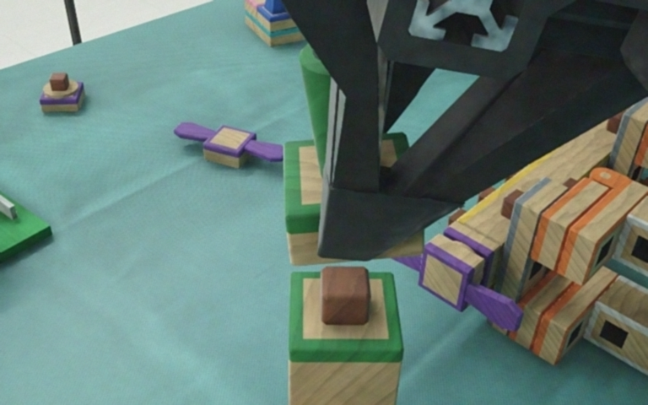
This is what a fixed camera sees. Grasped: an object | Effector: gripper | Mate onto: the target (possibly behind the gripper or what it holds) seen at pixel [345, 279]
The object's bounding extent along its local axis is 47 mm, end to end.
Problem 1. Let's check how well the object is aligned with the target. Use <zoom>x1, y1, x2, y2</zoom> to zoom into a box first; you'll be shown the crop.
<zoom>270, 160, 500, 390</zoom>
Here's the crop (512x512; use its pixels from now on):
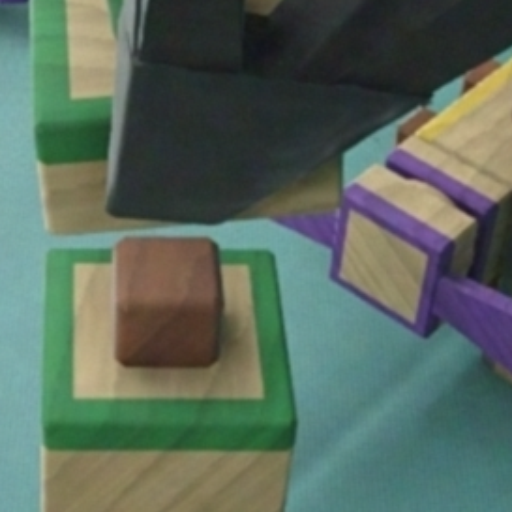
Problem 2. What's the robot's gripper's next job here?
Tilt the object's upper end 5° right, pivoting on its lower end. Move the object 1 mm left and 4 mm away from the camera. Then slide it straight on.
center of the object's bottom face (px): (183, 136)
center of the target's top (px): (168, 265)
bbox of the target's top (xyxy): [116, 230, 223, 302]
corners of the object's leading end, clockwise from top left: (41, 64), (301, 42), (344, 218), (46, 244)
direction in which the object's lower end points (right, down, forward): [0.07, 0.79, 0.62]
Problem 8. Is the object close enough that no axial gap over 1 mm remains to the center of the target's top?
no
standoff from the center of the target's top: 24 mm
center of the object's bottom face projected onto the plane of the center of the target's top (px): (172, 290)
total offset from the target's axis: 4 mm
